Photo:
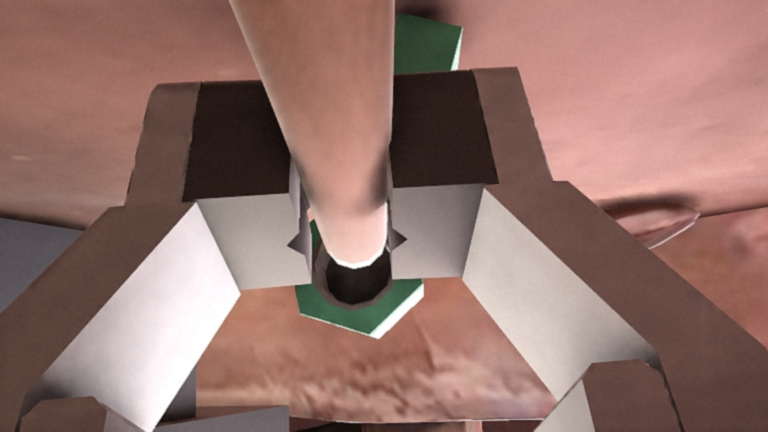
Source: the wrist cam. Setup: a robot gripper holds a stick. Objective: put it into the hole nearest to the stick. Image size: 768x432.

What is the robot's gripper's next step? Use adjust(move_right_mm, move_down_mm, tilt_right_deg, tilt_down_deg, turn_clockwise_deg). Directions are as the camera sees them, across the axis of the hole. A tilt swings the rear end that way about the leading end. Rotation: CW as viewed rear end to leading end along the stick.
adjust(-2.5, 2.3, -5, -5, 0)

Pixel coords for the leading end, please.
(355,236)

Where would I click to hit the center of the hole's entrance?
(353,263)

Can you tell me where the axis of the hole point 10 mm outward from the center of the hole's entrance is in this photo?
(347,255)

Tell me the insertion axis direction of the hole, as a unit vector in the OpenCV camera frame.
[0.07, 0.23, 0.97]

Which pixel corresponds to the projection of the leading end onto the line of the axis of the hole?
(342,248)

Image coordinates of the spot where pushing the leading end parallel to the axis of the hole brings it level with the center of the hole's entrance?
(365,252)

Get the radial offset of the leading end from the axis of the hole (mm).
3.4 mm
